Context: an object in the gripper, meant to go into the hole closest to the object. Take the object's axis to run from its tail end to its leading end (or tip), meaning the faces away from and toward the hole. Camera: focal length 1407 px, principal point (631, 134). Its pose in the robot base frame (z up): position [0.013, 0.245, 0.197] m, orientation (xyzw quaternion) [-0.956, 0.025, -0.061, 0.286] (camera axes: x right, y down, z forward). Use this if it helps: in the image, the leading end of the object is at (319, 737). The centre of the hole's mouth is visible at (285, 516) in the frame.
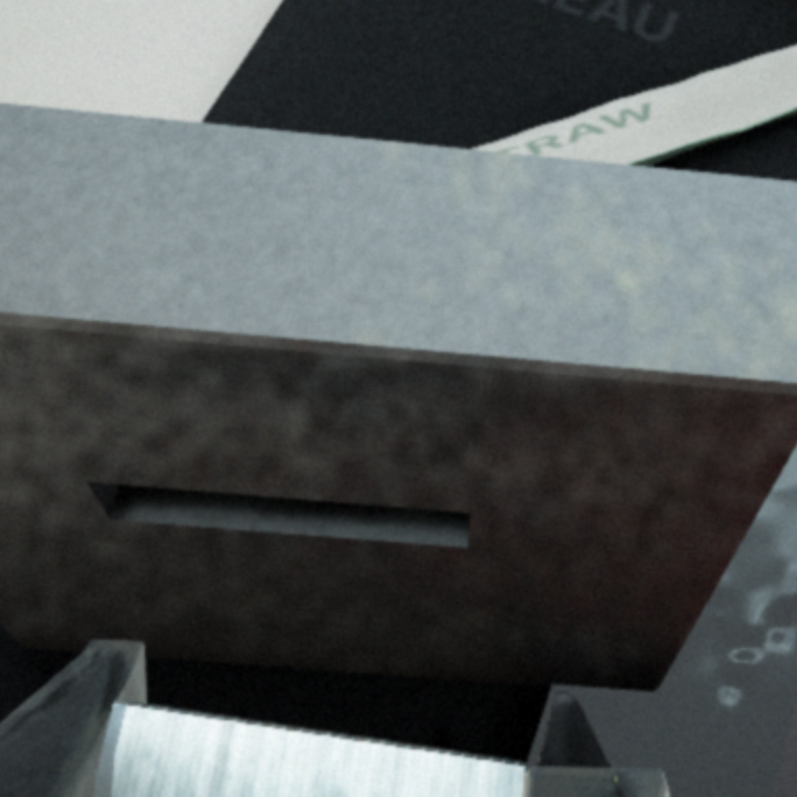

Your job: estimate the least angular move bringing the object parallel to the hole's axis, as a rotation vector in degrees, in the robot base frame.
[2, 0, 0]
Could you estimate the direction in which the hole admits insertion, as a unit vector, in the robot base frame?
[0.13, 0.99, 0.00]
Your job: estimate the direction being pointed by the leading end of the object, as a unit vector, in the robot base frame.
[0.13, 0.99, -0.04]
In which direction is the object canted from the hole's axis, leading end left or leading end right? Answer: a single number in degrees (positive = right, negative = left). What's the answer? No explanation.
0.7
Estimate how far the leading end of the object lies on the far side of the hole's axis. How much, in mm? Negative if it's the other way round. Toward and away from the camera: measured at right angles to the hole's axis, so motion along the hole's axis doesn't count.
-21.1
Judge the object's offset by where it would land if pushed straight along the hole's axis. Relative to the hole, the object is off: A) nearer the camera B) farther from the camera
A
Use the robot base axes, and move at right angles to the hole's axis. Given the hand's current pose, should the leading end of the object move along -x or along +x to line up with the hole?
-x
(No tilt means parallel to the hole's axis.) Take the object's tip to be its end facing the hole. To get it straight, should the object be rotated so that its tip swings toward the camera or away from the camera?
Toward the camera
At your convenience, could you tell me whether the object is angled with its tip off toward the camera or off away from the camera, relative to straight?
Away
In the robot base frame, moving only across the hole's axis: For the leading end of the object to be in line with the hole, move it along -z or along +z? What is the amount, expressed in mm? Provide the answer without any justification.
20.1 mm -z
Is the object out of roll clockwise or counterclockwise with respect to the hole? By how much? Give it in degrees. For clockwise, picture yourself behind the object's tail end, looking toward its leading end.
17.3 degrees clockwise
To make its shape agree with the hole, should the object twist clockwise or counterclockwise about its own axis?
counterclockwise
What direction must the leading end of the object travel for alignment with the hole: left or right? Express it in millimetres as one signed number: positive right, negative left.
-5.7
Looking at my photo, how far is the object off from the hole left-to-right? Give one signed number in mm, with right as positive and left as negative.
+5.7 mm
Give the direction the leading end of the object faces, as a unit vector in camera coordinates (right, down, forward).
[0.05, -0.81, 0.59]
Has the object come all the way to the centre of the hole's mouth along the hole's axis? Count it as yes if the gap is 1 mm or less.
no
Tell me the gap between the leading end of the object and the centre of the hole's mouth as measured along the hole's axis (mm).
22.4
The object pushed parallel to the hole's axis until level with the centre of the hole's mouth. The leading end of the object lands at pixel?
(366, 444)
